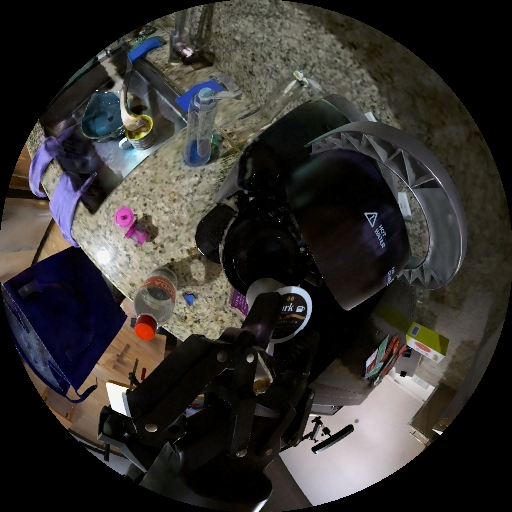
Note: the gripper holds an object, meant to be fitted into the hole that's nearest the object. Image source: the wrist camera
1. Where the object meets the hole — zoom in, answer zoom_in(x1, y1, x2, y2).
zoom_in(130, 180, 330, 380)
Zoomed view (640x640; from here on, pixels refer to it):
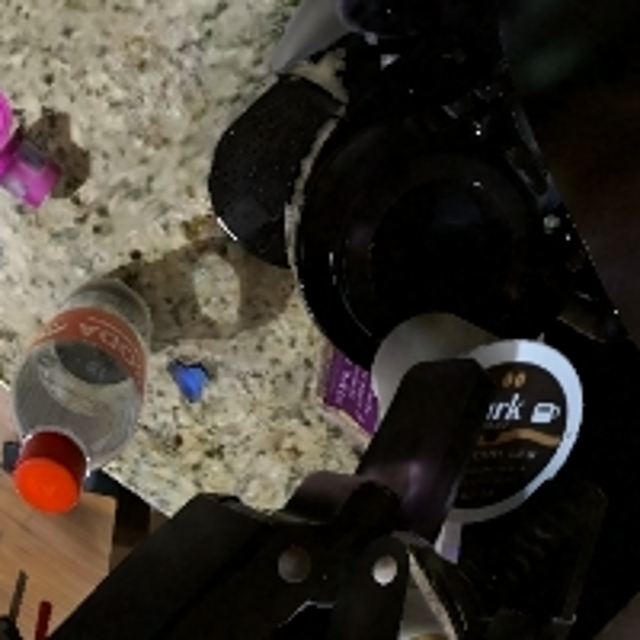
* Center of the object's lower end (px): [428, 367]
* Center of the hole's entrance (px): [445, 257]
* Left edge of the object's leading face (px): [371, 376]
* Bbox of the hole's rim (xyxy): [370, 179, 512, 332]
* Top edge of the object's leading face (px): [429, 311]
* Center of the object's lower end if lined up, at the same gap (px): [450, 260]
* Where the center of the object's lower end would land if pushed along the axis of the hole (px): [423, 363]
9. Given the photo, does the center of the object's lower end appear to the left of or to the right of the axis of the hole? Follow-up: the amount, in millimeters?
6.6 mm left
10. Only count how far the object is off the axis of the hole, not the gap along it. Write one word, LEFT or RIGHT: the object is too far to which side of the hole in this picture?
LEFT
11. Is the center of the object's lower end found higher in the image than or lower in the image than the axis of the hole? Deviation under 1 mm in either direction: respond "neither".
Lower
